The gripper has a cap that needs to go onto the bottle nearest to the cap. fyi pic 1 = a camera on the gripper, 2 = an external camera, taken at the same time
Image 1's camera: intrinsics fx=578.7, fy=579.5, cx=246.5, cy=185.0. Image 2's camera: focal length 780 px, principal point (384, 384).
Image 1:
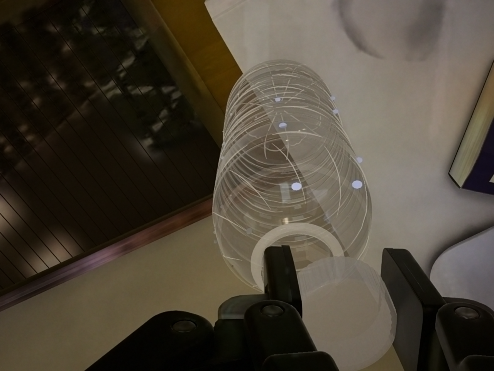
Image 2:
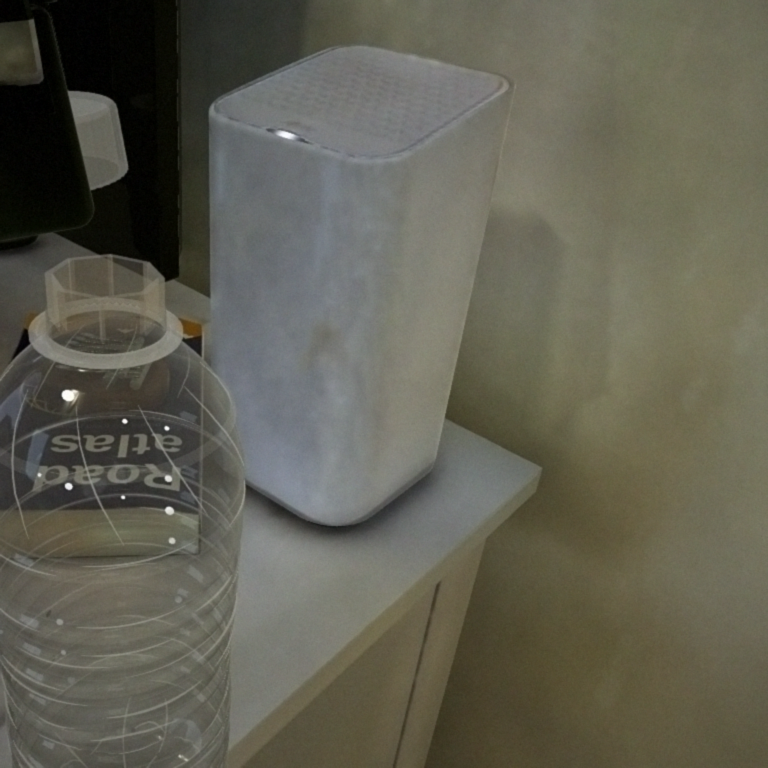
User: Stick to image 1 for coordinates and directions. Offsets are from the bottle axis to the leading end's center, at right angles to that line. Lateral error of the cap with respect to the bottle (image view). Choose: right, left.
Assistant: Right

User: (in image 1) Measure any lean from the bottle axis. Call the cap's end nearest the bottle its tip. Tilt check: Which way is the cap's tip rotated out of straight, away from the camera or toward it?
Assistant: The tip is rotated 7° away from the camera.

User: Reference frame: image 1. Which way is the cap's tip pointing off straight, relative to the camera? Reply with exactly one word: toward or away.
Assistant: away

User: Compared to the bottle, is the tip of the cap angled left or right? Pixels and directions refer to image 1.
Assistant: Left.

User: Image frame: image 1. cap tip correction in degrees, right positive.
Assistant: 2

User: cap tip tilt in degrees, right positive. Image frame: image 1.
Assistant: -2

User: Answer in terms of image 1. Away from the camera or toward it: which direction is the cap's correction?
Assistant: Away from the camera.

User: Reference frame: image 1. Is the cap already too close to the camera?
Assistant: Yes
